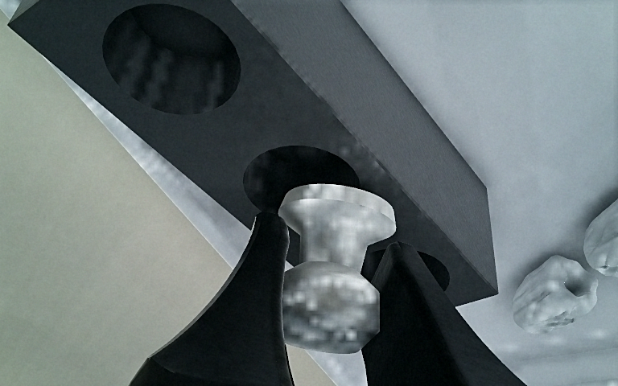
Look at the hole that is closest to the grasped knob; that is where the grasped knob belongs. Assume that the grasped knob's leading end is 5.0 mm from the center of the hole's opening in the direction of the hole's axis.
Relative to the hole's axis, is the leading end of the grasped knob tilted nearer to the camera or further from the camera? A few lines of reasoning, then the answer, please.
If it were straight, the grasped knob would be seen about 50° from end-on
It's seen about 69° from end-on
Its tail end leans 69 - 50 = 19° further from the camera, so its leading end points nearer to the camera
So: nearer

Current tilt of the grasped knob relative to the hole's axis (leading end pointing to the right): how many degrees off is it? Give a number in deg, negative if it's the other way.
4

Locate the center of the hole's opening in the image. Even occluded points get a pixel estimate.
(301, 187)

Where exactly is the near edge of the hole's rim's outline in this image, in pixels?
(304, 145)

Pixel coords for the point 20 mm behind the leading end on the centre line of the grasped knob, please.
(326, 287)

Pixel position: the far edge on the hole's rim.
(299, 224)

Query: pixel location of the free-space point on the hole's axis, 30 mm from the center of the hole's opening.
(289, 291)

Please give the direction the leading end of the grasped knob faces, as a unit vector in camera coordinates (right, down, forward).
[0.15, -0.92, 0.37]

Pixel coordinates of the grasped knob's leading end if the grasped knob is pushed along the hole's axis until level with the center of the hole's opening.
(340, 190)

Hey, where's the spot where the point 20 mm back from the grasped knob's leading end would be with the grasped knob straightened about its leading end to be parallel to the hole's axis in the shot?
(334, 275)
